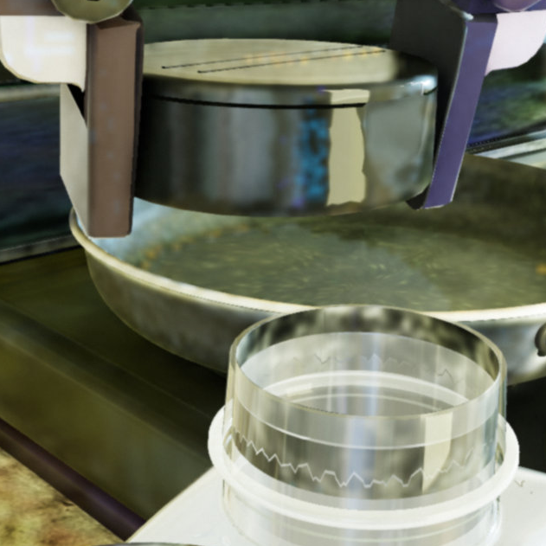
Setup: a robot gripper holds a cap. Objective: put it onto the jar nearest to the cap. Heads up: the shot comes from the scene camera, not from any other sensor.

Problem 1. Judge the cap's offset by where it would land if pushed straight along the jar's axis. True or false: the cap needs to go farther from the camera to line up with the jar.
False
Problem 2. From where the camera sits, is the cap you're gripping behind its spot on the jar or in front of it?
Behind
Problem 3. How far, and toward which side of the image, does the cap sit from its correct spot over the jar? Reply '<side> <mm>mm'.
left 17.8mm
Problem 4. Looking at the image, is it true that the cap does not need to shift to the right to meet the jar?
No
